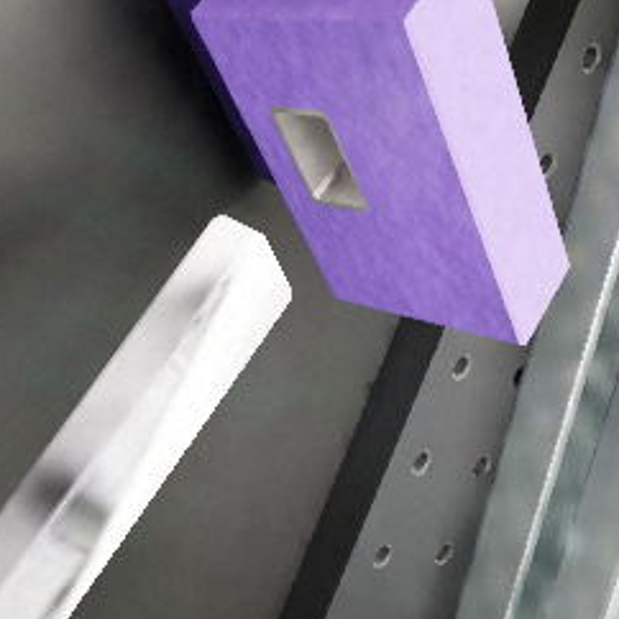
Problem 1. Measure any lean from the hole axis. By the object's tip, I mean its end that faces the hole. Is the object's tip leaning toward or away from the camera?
It's leaning toward the camera.

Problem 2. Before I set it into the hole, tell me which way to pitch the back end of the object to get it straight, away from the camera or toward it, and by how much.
Toward the camera by 12°
